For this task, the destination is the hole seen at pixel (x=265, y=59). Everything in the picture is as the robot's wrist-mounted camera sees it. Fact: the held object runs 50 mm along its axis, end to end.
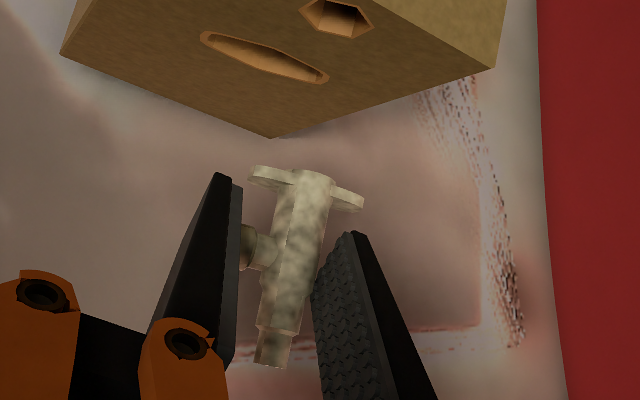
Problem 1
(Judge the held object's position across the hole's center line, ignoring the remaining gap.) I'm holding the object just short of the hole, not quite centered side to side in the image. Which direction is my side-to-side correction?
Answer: Leftward.
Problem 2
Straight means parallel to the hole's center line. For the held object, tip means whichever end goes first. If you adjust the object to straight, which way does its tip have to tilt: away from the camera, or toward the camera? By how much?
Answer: Toward the camera, 4 degrees
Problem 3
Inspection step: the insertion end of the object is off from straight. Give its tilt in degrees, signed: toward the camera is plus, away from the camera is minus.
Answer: -4°
